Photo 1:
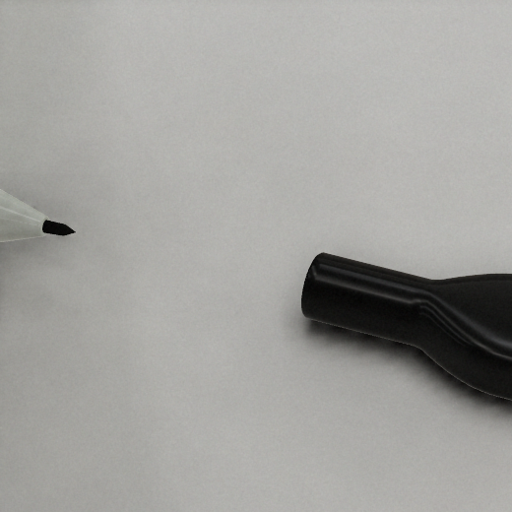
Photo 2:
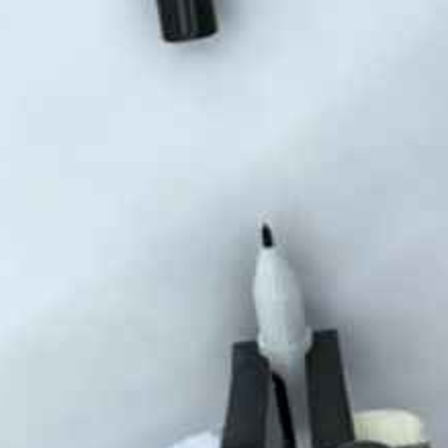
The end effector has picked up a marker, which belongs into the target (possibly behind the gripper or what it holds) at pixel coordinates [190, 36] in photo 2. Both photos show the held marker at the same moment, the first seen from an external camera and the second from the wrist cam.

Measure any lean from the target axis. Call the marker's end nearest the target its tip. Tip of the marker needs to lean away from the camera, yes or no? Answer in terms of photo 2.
Yes

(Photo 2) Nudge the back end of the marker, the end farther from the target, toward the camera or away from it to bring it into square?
Toward the camera

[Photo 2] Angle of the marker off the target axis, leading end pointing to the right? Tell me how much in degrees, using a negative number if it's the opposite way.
-0.7

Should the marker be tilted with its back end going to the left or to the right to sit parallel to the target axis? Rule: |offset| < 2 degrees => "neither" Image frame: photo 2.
neither

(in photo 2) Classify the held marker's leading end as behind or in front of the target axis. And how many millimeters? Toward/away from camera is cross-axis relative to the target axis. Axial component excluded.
in front, 7.5 mm
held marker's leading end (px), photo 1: [76, 232]
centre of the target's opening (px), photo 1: [313, 284]
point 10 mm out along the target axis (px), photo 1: [250, 269]
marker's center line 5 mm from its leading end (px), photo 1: [45, 226]
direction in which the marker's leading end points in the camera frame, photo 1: [0.95, 0.18, -0.25]
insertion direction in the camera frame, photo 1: [0.95, 0.23, -0.21]
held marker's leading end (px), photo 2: [264, 221]
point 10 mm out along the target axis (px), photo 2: [200, 91]
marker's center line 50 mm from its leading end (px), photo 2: [299, 421]
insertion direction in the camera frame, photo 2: [-0.15, -0.96, -0.22]
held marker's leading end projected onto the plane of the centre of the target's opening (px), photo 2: [234, 36]
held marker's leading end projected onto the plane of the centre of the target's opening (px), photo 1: [291, 286]
